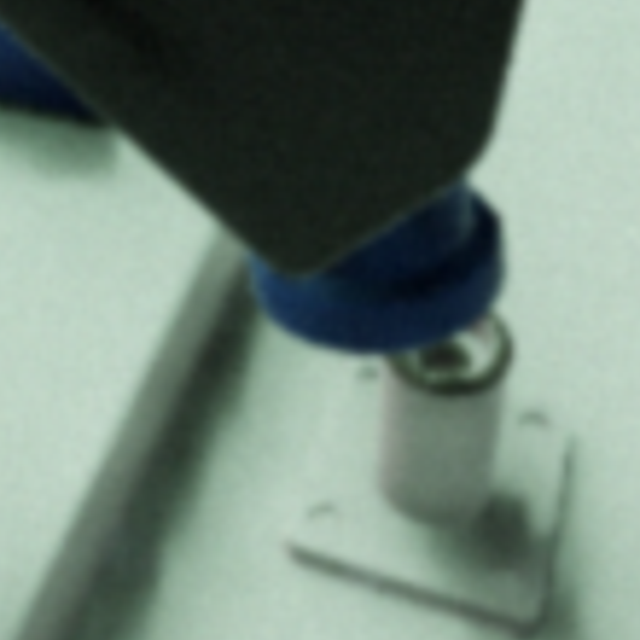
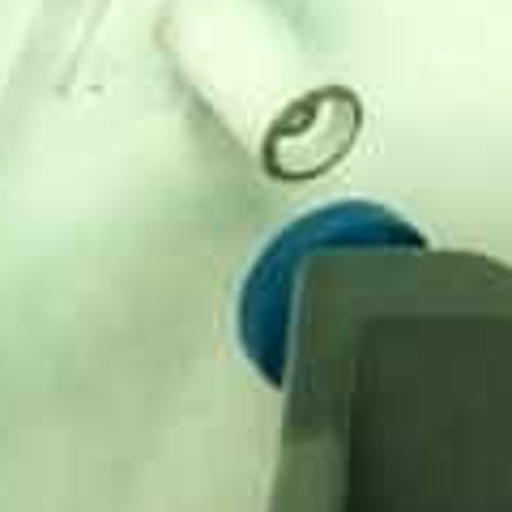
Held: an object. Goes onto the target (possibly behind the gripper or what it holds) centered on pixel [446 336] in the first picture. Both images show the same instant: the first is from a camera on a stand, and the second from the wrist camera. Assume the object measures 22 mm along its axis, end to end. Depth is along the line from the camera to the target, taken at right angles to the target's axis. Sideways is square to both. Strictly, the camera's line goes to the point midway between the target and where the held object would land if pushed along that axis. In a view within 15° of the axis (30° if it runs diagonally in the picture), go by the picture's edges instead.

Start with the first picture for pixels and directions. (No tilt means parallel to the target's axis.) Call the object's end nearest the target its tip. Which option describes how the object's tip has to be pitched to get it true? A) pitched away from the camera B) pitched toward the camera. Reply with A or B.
A

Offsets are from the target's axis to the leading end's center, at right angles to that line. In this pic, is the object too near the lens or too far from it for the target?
Too near

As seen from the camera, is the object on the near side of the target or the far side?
near

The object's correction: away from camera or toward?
Away from the camera.

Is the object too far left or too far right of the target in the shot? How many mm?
Left, 4.3 mm

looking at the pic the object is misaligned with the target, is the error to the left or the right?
to the left

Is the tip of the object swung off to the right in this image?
Yes.
